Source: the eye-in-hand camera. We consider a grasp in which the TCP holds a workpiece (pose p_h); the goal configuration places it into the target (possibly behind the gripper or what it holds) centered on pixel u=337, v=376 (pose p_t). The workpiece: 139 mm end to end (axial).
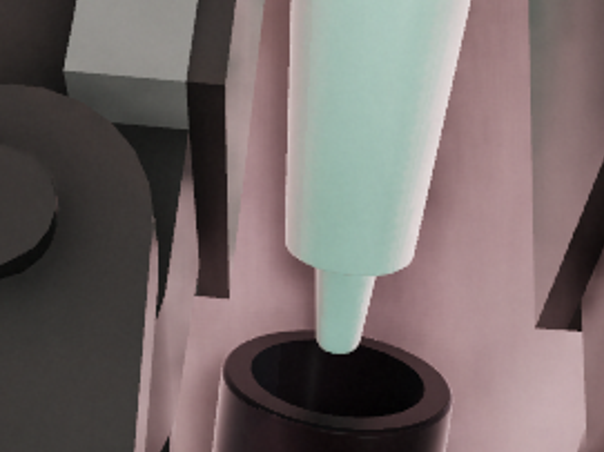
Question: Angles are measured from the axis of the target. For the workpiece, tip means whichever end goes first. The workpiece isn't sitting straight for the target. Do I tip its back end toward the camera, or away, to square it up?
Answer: Away

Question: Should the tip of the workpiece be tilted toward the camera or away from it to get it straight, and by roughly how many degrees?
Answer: Toward the camera, 5°

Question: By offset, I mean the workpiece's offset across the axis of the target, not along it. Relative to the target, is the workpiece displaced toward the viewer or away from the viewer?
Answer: Away from the viewer

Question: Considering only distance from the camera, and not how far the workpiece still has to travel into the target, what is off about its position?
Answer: It is too far from the camera

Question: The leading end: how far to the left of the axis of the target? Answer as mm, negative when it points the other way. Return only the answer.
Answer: 0

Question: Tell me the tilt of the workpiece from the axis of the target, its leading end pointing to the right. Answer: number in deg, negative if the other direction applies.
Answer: 0

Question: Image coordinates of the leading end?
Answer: (336, 348)

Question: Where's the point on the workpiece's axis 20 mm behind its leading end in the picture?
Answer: (368, 86)

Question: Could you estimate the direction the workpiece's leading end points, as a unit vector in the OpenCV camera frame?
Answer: [-0.09, 0.94, 0.32]

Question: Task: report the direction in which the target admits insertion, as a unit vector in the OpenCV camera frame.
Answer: [-0.11, 0.97, 0.23]

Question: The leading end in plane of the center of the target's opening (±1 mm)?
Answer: yes

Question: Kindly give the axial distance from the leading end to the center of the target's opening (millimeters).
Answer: 1 mm

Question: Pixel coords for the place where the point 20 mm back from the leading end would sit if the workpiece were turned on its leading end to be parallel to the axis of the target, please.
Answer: (371, 79)

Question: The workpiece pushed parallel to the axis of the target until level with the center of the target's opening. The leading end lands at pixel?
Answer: (335, 358)
